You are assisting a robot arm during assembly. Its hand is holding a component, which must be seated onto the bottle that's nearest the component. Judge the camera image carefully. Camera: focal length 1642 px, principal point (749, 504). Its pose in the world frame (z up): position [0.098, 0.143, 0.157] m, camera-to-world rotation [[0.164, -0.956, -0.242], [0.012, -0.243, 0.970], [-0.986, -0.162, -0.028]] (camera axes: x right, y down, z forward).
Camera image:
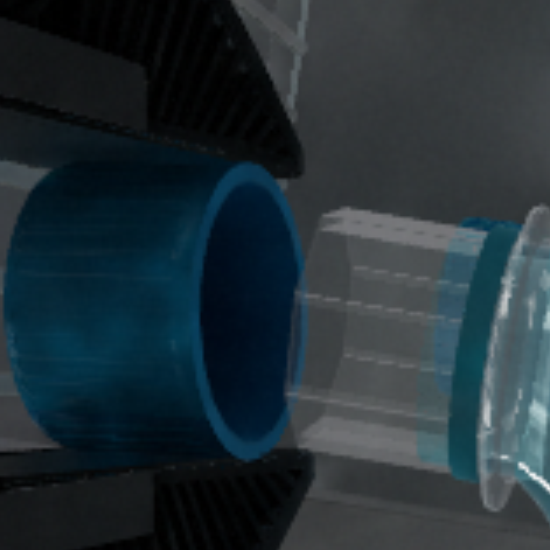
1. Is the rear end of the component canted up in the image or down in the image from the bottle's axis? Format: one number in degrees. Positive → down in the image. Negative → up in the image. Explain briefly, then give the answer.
Leading end at (255, 313)
20 mm back along its center line: (74, 308)
If it were straight, that would be at (68, 282)
The difference has a component of 25.1 px down in the image
At about 9.37 px/mm, that's 25.1 / 9.37 = 2.7 mm
Its rear end leans asin(2.7 / 20) = 8° that way, so its leading end points up in the image
Answer: 8
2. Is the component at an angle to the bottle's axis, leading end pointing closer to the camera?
yes
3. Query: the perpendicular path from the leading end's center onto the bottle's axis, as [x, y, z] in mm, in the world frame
[0.3, -3.1, 0.0]
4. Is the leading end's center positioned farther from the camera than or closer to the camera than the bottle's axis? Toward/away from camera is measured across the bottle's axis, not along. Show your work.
Leading end at (255, 313), bottle at (321, 326)
Gap along the axis ≈ 7.9 mm
Pushed straight on, it lands at (328, 325)
Its miss has a component of 7.1 px farther from the camera
Scale that way ≈ 2.31 px/mm
Offset = 7.1 / 2.31 = 3.1 mm
Answer: farther
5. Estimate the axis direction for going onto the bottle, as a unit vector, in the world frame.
[0.00, 0.00, -1.00]
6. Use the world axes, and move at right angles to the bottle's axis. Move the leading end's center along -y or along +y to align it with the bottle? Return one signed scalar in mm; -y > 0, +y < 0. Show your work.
Move down in the image ≈ 0.3 mm, along [-0.98, -0.18, 0.00]
Move farther from the camera ≈ -3.1 mm, along [-0.18, 0.98, 0.00]
y: 0.3 × -0.18 + -3.1 × 0.98 = -3.1 mm
Answer: 3.1
